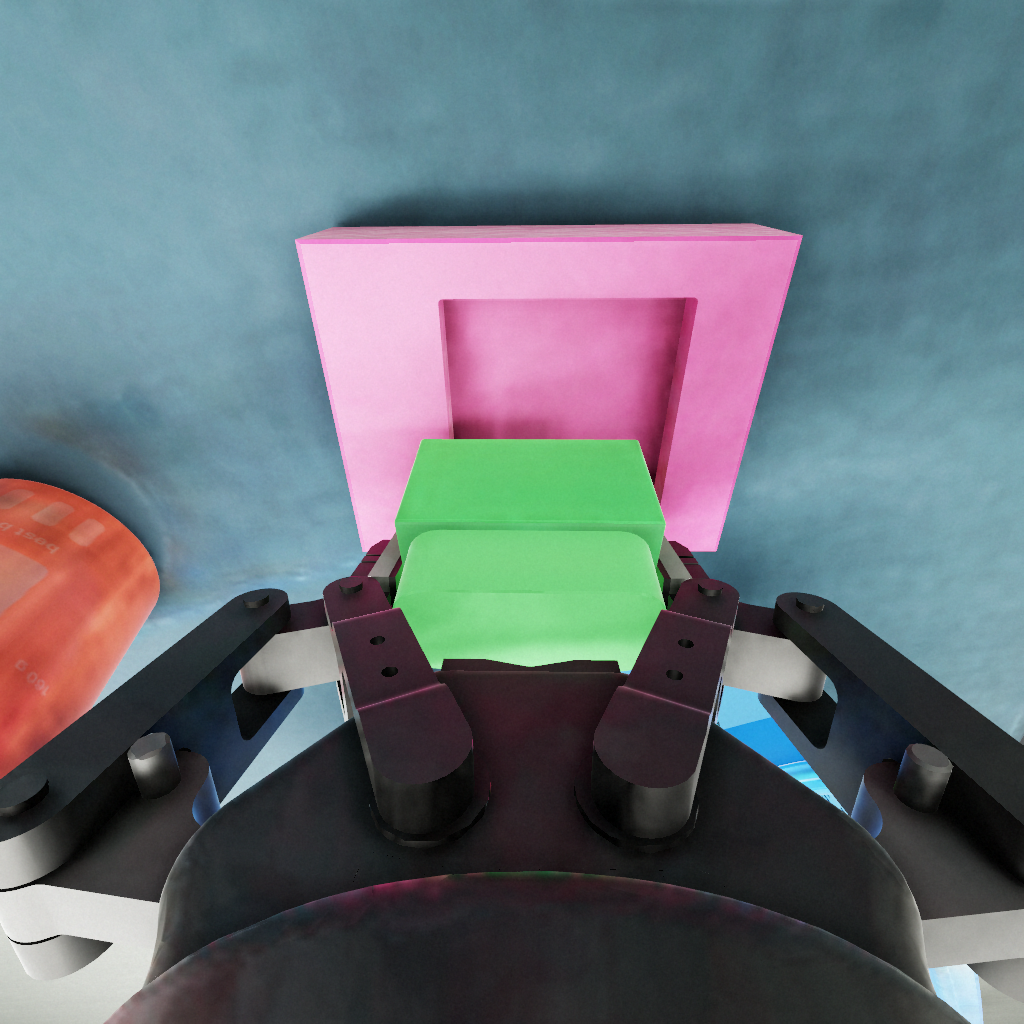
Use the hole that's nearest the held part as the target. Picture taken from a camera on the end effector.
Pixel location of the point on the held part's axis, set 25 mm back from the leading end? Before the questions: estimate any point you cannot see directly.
[528, 579]

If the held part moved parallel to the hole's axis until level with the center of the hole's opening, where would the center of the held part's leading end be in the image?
[527, 511]

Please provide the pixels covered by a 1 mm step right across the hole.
3.4

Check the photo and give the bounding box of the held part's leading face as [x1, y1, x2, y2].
[420, 439, 639, 591]

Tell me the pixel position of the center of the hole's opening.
[561, 419]

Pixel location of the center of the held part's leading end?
[528, 523]

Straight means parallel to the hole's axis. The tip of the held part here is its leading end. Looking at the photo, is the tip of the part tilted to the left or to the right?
To the right.

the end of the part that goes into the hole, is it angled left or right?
right

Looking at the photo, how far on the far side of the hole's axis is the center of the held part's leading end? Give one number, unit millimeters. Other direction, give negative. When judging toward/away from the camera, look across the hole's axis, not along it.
31.7

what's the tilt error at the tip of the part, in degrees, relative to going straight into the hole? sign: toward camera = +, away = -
+4°

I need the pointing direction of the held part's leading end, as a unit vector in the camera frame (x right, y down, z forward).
[0.03, -0.61, 0.79]

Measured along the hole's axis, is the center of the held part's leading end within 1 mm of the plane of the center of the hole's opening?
no

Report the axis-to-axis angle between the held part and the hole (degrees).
4
